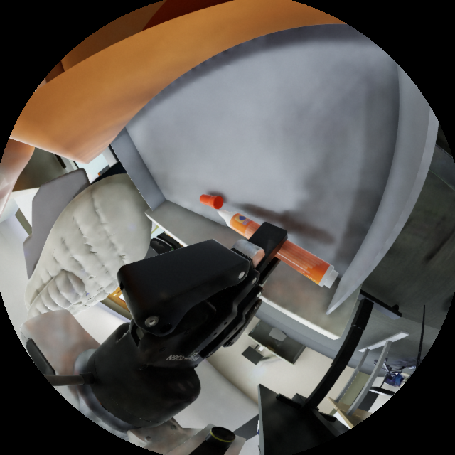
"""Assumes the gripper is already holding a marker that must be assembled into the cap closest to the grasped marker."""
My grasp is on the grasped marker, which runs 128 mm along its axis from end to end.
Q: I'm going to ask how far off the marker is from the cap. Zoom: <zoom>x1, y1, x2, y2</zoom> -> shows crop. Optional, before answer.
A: <zoom>180, 190, 280, 290</zoom>
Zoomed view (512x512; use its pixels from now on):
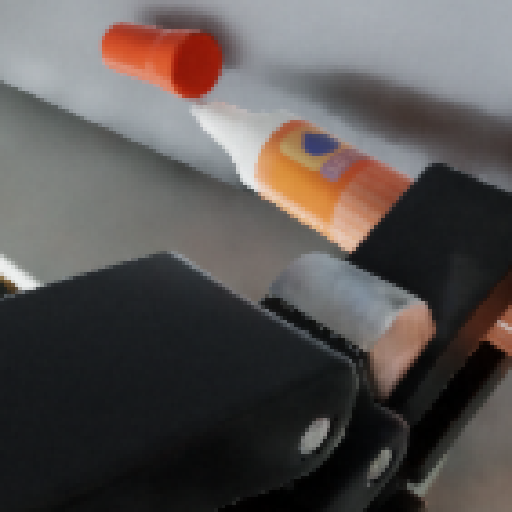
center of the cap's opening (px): (196, 65)
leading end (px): (195, 106)
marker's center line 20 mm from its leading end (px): (257, 142)
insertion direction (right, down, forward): [-0.70, -0.28, 0.66]
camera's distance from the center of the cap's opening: 17.2 cm
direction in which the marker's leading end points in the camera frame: [-0.63, -0.42, 0.65]
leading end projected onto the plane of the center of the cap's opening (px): (192, 105)
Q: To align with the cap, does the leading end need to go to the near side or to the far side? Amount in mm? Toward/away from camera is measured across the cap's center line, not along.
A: 2 mm to the near side
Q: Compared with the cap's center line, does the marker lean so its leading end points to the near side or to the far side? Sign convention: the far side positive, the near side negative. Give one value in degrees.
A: 1
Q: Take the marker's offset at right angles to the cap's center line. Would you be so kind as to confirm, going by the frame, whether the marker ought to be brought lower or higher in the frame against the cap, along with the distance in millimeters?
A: Higher, 8 mm
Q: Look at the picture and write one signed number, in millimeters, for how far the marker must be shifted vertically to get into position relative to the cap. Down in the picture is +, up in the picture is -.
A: -8 mm
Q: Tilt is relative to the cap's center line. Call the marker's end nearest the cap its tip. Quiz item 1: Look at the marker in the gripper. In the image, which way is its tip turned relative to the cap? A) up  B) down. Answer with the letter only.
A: A
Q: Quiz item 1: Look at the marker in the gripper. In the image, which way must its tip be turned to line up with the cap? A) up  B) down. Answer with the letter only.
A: B
